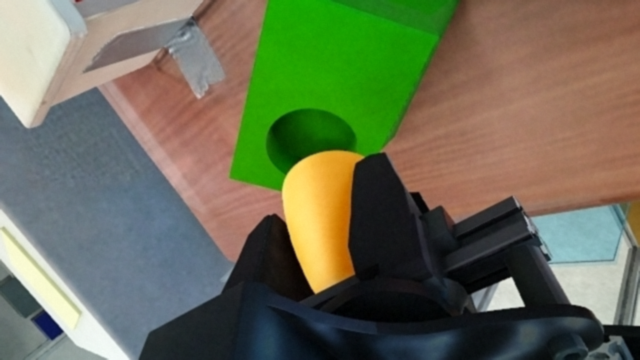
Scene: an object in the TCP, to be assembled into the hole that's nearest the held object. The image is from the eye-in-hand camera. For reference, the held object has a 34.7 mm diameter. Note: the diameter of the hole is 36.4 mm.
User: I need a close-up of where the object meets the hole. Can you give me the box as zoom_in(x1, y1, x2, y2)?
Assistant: zoom_in(220, 50, 490, 320)
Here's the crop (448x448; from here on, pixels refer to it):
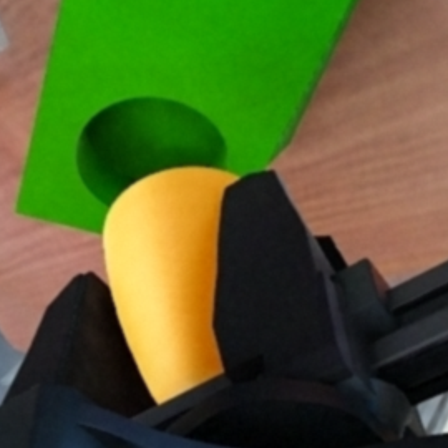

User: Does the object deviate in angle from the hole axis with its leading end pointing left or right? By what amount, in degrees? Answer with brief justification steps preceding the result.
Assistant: Leading end at [188, 230]
30 mm back along its center line: [202, 349]
If it were straight, that would be at [185, 348]
The difference has a component of 17.3 px right
At about 5.77 px/mm, that's 17.3 / 5.77 = 3.0 mm
Its rear end leans asin(3.0 / 30) = 6° that way, so its leading end points left
=> 6° left

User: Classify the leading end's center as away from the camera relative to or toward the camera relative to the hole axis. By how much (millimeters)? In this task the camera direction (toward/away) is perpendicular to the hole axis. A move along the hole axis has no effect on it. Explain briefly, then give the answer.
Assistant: Leading end at [188, 230], hole at [152, 162]
Gap along the axis ≈ 27.6 mm
Pushed straight in, it lands at [190, 150]
Its miss has a component of 14.2 px toward the camera
Scale that way ≈ 3.41 px/mm
Offset = 14.2 / 3.41 = 4.2 mm
=> 4.2 mm toward
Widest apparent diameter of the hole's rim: 153 px
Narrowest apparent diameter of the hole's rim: 122 px
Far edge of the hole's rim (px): [149, 219]
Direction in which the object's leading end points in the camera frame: [-0.06, -0.67, 0.74]
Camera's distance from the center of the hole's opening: 17.0 cm
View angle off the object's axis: 44°
